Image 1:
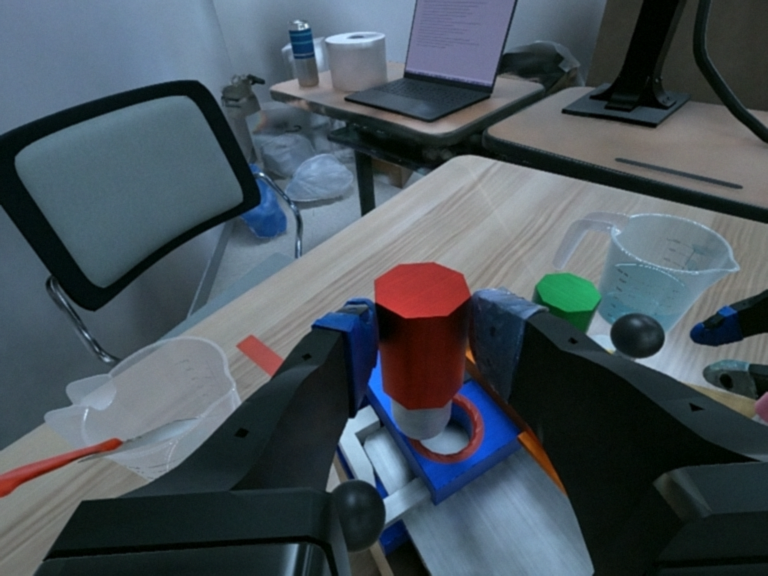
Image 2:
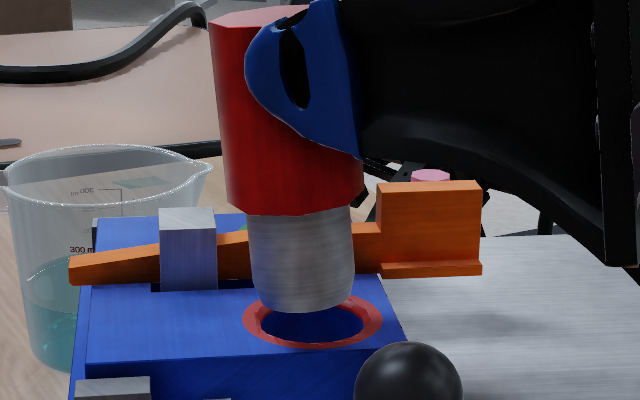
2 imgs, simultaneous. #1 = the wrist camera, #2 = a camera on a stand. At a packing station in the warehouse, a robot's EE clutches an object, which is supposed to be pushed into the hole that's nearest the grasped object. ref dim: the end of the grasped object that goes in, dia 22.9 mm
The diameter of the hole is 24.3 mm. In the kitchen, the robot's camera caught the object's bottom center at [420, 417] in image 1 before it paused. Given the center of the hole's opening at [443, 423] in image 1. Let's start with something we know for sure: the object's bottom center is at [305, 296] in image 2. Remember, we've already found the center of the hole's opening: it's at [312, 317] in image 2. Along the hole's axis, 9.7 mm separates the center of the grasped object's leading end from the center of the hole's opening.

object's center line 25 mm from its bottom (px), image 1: [420, 374]
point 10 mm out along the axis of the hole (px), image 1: [444, 410]
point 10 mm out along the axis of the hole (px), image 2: [312, 278]
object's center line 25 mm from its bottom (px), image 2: [295, 190]
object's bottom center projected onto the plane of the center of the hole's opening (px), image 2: [305, 335]
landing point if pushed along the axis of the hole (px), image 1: [420, 429]
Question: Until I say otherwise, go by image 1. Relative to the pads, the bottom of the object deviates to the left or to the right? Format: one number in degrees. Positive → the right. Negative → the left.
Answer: 0
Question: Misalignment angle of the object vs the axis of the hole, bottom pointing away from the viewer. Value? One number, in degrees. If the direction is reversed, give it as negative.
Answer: -6
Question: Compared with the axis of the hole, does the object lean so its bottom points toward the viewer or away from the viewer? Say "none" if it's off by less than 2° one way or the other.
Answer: toward
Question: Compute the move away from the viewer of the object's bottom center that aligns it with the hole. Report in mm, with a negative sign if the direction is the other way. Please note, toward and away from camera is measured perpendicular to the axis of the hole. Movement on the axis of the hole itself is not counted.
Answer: 3.4
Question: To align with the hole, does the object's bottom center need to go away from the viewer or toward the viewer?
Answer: away
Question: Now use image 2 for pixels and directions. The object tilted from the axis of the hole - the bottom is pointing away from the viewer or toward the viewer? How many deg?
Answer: toward, 3°
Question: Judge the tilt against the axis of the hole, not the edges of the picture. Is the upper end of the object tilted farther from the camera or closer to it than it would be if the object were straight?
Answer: farther
